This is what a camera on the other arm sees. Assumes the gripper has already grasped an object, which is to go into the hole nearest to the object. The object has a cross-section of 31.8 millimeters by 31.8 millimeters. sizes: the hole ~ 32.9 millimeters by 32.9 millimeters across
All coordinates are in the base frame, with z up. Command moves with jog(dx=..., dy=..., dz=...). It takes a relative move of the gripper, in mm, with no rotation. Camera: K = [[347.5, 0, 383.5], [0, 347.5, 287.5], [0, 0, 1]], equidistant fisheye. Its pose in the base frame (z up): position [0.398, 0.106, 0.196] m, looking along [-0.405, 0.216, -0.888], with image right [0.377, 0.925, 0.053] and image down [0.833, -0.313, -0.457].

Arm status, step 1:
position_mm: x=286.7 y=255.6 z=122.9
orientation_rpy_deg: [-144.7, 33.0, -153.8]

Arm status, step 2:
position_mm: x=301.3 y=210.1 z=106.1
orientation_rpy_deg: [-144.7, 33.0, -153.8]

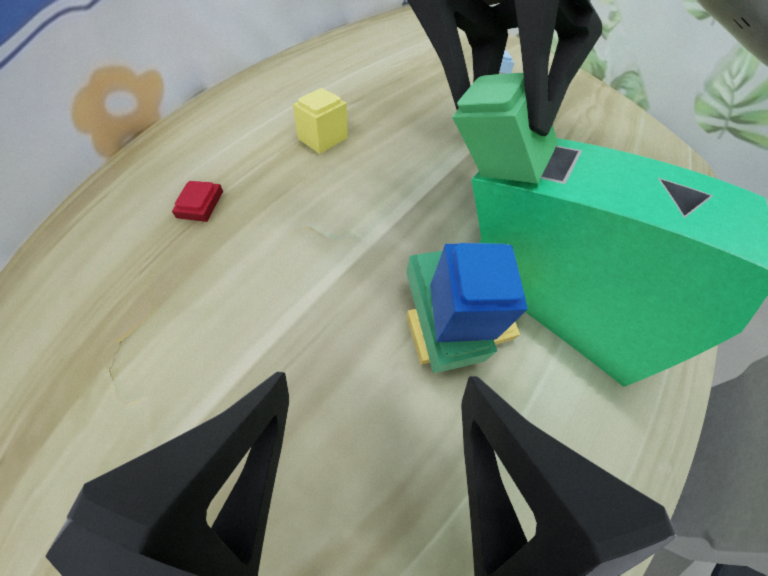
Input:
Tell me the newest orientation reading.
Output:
[-144.7, 33.0, -153.8]
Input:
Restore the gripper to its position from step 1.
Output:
jog(dx=-14.6, dy=45.5, dz=16.8)
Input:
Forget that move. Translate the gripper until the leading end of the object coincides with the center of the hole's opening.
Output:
jog(dx=1.1, dy=15.3, dz=-1.2)
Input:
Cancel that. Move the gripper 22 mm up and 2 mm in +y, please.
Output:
jog(dx=0.0, dy=2.0, dz=22.0)
